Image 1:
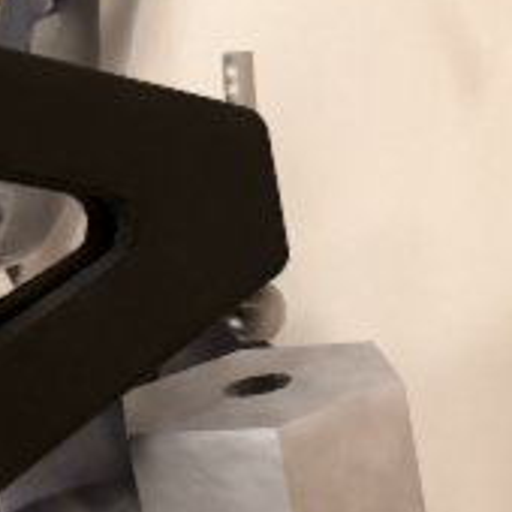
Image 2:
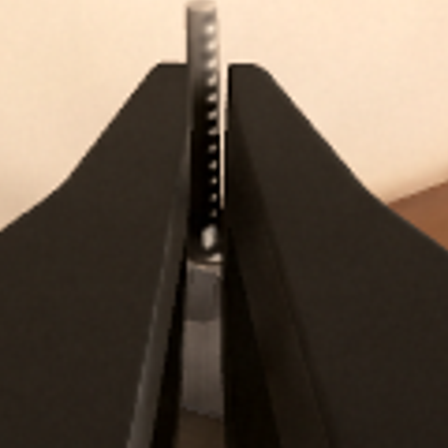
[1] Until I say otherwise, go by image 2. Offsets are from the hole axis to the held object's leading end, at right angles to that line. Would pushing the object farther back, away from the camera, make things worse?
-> Yes

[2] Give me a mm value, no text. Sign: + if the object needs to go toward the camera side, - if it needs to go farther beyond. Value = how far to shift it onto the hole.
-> 0.8

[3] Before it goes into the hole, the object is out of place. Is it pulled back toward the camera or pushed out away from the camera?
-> Pushed out

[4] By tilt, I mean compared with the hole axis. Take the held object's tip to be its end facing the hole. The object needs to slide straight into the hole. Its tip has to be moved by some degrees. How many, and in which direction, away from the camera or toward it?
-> 9.4 degrees, away from the camera.

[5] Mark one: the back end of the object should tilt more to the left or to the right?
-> right
